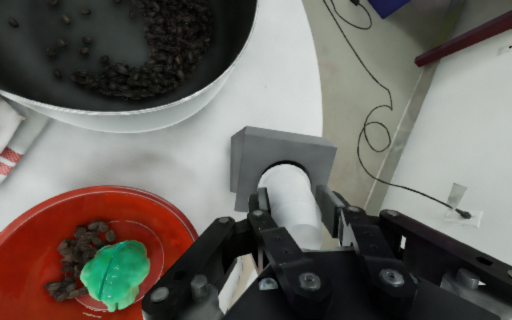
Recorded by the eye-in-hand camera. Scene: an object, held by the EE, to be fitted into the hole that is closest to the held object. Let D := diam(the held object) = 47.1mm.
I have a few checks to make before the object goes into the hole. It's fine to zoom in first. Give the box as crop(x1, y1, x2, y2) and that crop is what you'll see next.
crop(210, 150, 360, 300)
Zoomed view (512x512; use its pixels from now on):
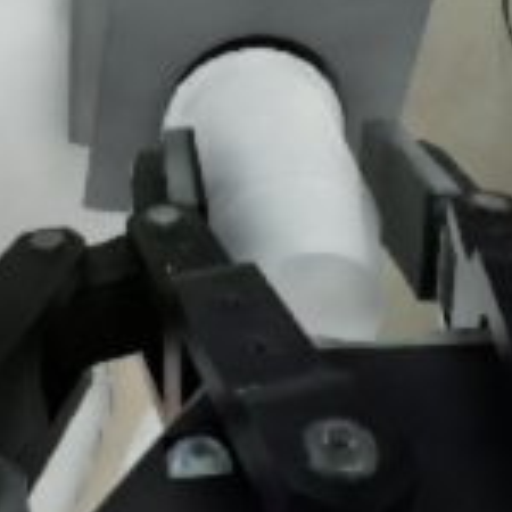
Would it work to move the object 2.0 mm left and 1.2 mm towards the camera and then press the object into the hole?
No. That move goes the wrong way. Tilt the object's rear end 2.7° towards the camera, pivoting on its leading end. Shift the object 2.0 mm right and 1.2 mm towards the camera. Then guide it straight in.
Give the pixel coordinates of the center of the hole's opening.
(257, 120)
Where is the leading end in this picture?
(252, 131)
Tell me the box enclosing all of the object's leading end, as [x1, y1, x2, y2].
[163, 48, 340, 207]
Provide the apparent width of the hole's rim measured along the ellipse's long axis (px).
182 px
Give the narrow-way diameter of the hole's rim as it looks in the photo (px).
163 px
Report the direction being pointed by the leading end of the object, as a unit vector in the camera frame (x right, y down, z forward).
[-0.04, -0.36, 0.93]
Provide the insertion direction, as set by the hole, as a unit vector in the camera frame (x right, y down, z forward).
[0.00, -0.32, 0.95]
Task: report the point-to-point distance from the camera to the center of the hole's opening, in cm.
20.9 cm
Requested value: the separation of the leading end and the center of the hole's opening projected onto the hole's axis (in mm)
2.6 mm
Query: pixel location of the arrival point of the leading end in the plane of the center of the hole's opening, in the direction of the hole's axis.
(250, 126)
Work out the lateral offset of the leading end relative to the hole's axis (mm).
2.4 mm
